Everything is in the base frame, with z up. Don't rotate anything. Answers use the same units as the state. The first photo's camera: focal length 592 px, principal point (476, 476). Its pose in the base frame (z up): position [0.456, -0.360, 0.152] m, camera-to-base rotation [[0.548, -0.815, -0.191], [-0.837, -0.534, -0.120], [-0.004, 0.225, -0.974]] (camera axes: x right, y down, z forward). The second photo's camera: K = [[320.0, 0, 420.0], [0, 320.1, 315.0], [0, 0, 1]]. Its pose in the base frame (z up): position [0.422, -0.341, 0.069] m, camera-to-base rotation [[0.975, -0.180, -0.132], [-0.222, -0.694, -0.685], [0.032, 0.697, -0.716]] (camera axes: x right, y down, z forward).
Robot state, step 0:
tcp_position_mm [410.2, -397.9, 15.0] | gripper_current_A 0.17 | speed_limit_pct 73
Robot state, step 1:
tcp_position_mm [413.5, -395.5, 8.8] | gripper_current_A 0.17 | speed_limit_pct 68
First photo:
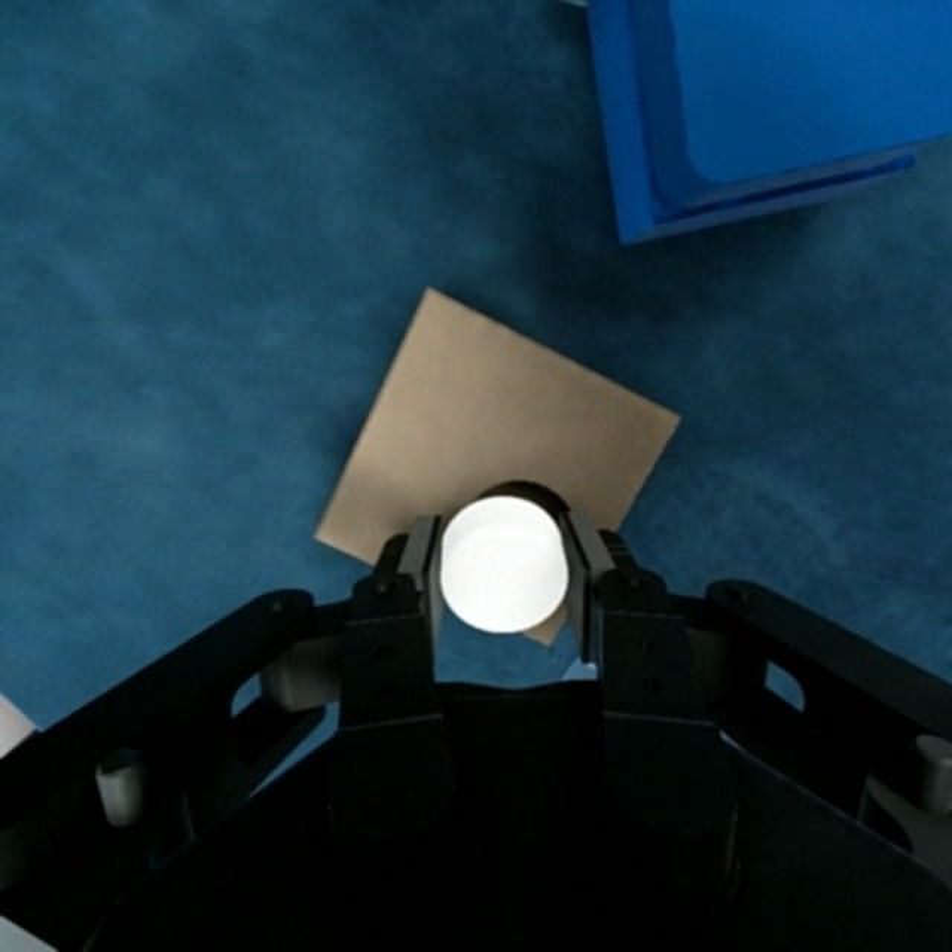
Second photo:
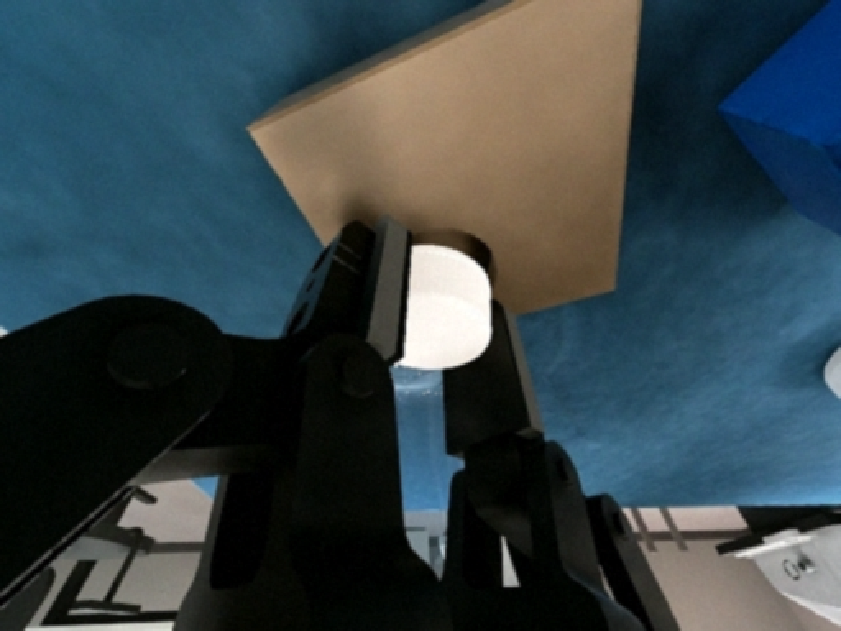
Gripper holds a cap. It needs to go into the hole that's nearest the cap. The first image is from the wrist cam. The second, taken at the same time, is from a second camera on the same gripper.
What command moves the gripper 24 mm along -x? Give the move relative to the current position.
[-24.0, 0.0, 0.0]
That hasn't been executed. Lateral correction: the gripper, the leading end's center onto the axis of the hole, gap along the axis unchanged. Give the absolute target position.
[416.5, -399.3, 8.8]
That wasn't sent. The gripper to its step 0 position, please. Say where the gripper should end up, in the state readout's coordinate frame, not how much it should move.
[410.2, -397.9, 15.0]
